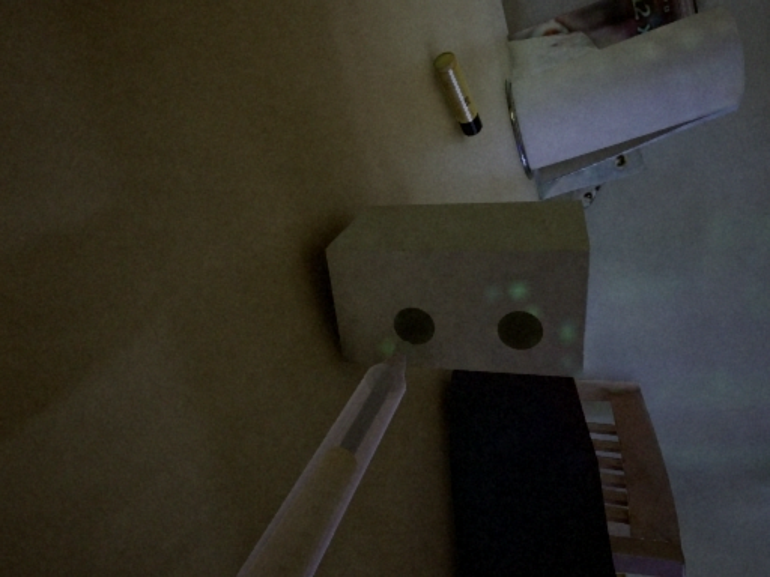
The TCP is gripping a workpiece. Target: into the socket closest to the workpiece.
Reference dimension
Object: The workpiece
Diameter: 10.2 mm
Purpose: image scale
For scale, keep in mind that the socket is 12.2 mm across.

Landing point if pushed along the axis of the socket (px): [415, 325]
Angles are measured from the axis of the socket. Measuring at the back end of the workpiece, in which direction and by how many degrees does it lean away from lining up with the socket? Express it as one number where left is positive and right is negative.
+3°
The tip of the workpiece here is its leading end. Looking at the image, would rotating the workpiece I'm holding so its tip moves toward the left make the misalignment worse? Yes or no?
No
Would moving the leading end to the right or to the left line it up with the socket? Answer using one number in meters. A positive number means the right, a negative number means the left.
-0.0001
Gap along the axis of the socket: 0.0129 m
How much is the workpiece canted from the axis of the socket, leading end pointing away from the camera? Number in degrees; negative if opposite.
1
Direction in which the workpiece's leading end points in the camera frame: [0.31, -0.40, 0.86]
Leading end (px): [404, 348]
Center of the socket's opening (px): [414, 326]
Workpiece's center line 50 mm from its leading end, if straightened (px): [341, 490]
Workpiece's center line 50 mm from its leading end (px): [329, 481]
